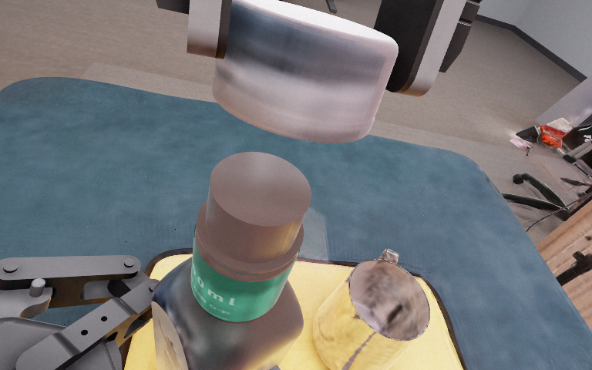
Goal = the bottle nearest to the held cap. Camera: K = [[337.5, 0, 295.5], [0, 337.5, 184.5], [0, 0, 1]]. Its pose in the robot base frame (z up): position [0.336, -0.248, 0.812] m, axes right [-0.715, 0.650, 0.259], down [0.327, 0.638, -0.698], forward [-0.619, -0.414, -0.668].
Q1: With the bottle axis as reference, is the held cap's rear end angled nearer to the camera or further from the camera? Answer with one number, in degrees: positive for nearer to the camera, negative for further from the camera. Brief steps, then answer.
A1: If it were straight, the held cap would be seen about 60° from end-on
It's seen about 72° from end-on
Its rear end leans 72 - 60 = 12° further from the camera, so its bottom points nearer to the camera
Answer: -12

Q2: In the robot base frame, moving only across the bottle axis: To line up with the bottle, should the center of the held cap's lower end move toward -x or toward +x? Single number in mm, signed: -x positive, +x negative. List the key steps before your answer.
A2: Move to the right ≈ -2.1 mm, along [-0.65, 0.76, 0.00]
Move further from the camera ≈ 1.3 mm, along [-0.76, -0.65, 0.00]
x: -2.1 × -0.65 + 1.3 × -0.76 = 0.4 mm
Answer: -0.4

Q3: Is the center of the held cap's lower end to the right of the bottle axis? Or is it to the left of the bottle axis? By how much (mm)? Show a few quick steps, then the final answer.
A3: Bottom at (292, 106), bottle at (262, 184)
Gap along the axis ≈ 29.9 mm
Pushed straight on, it lands at (268, 189)
Its miss has a component of 7.0 px to the right
Scale that way ≈ 3.27 px/mm
Offset = 7.0 / 3.27 = 2.1 mm
Answer: right, 2.1 mm

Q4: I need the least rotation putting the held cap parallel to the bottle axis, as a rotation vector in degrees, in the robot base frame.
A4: [-9, 7, 0]

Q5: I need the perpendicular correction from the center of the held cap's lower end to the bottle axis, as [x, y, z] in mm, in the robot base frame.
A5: [0.4, -2.5, 0.0]

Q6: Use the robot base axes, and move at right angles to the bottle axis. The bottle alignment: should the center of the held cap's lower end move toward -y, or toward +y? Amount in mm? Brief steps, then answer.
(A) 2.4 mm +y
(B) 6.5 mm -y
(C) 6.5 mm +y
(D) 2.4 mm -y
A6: Move to the right ≈ -2.1 mm, along [-0.65, 0.76, 0.00]
Move further from the camera ≈ 1.3 mm, along [-0.76, -0.65, 0.00]
y: -2.1 × 0.76 + 1.3 × -0.65 = -2.4 mm
Answer: D

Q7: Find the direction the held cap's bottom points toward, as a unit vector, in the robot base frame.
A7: [0.12, 0.16, -0.98]
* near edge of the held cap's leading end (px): (284, 137)
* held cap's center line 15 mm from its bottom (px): (308, 43)
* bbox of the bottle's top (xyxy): [209, 151, 310, 225]
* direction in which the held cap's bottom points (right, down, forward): [-0.24, 0.82, 0.51]
